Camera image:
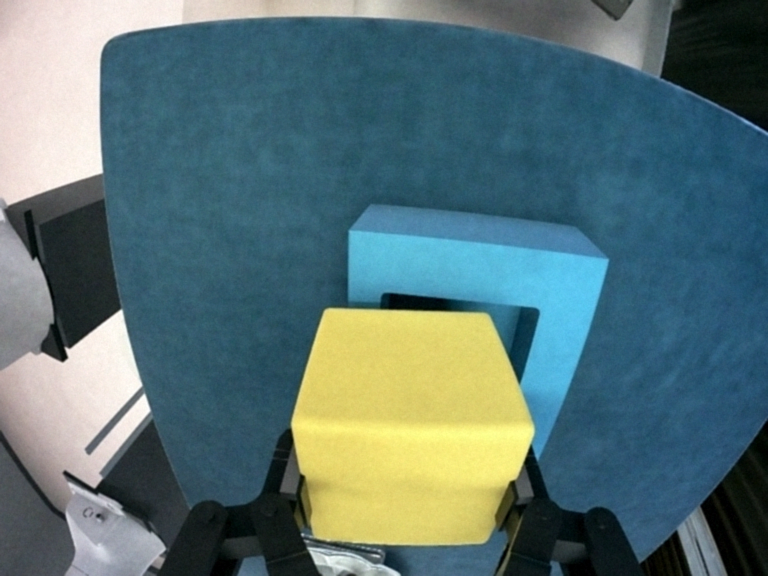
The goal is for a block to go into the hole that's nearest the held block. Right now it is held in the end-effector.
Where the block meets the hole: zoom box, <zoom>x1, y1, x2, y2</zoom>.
<zoom>210, 136, 650, 576</zoom>
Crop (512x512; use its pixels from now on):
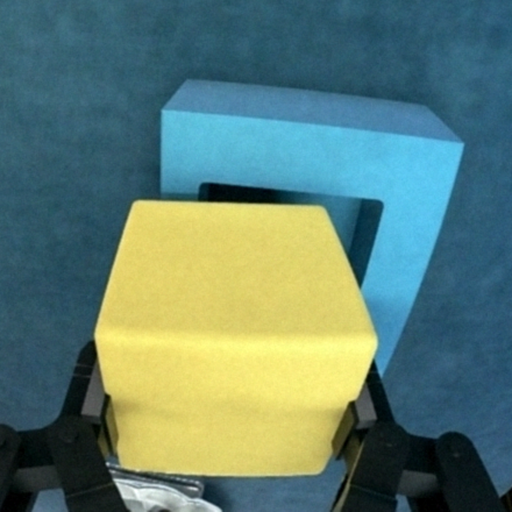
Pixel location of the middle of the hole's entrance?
[280, 267]
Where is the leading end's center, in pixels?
[224, 278]
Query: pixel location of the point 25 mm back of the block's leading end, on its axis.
[225, 321]
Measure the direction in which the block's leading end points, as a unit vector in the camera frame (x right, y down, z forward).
[0.03, -0.43, 0.90]
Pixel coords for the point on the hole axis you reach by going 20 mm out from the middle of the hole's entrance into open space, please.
[280, 298]
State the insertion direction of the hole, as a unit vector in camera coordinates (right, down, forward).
[0.15, -0.42, 0.89]
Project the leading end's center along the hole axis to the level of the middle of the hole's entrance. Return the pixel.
[227, 264]
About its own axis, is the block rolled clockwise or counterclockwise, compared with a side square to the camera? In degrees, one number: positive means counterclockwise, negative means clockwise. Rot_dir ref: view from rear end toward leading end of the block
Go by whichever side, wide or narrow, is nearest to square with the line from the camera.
-3
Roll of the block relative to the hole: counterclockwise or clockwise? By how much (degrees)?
1 degree counterclockwise
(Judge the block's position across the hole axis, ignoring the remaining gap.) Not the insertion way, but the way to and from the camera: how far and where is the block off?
1.1 mm too far from the camera
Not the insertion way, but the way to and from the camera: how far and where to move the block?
1.1 mm closer to the camera
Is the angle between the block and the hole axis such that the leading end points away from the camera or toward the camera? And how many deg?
0 degrees
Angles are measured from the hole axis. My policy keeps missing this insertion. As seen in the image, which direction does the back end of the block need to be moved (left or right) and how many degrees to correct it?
Left, 7 degrees
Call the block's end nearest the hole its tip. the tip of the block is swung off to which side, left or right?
left
